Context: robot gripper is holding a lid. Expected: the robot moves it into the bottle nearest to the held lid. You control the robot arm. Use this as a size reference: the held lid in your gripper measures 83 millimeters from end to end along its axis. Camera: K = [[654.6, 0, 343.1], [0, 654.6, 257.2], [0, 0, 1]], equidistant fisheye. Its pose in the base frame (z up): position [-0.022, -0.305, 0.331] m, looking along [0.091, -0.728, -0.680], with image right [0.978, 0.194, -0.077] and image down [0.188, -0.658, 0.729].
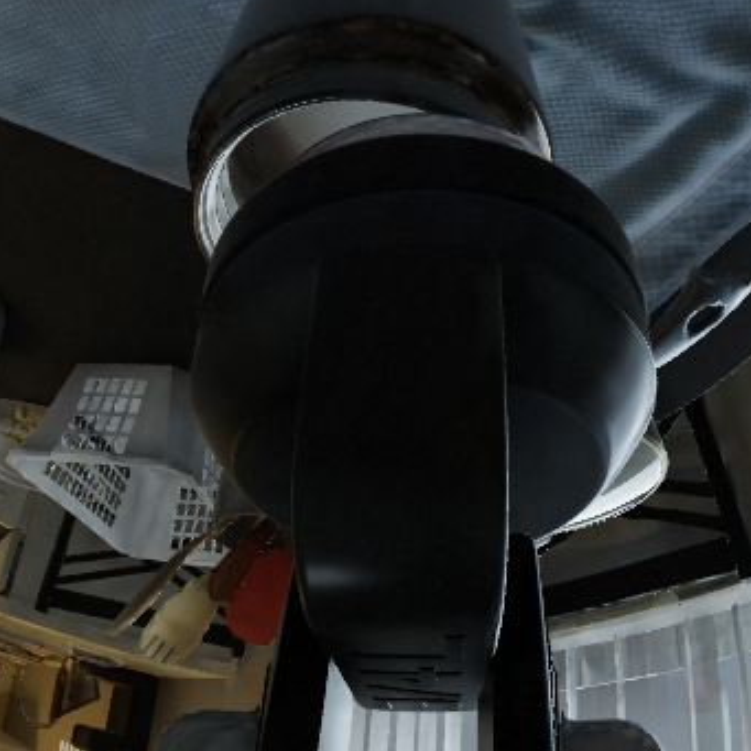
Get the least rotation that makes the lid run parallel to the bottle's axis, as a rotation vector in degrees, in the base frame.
[7, 2, 0]
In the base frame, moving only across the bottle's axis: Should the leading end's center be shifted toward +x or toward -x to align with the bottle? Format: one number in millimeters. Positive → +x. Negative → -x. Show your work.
Move to the right ≈ -12.3 mm, along [0.97, 0.22, 0.00]
Move away from the viewer ≈ 1.0 mm, along [0.22, -0.97, 0.00]
x: -12.3 × 0.97 + 1.0 × 0.22 = -11.7 mm
Final answer: -11.7
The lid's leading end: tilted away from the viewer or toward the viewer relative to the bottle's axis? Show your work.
If it were straight, the lid would be seen about 47° from end-on
It's seen about 40° from end-on
Its back end leans 47 - 40 = 7° toward the viewer, so its leading end points away from the viewer
Final answer: Away
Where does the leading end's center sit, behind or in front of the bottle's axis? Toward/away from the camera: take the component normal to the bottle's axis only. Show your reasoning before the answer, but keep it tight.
Leading end at (422, 262), bottle at (363, 242)
Gap along the axis ≈ 6.0 mm
Pushed straight in, it lands at (422, 241)
Its miss has a component of 3.4 px toward the viewer
Scale that way ≈ 3.34 px/mm
Offset = 3.4 / 3.34 = 1.0 mm
Final answer: In front
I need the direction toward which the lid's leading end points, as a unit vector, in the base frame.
[0.04, -0.13, -0.99]
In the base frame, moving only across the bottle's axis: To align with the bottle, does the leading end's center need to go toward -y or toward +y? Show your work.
Move to the right ≈ -12.3 mm, along [0.97, 0.22, 0.00]
Move away from the viewer ≈ 1.0 mm, along [0.22, -0.97, 0.00]
y: -12.3 × 0.22 + 1.0 × -0.97 = -3.7 mm
Final answer: -y
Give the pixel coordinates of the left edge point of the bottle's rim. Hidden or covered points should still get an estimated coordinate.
(201, 237)
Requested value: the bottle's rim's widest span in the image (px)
331 px
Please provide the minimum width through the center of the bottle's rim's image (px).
235 px
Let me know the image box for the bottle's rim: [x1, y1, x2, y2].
[199, 103, 530, 340]
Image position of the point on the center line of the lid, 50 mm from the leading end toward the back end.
(420, 475)
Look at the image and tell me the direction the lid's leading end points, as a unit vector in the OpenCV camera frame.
[0.09, -0.63, 0.77]
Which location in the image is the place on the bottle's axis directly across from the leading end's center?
(361, 263)
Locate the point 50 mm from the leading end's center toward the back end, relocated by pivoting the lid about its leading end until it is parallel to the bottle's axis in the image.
(420, 495)
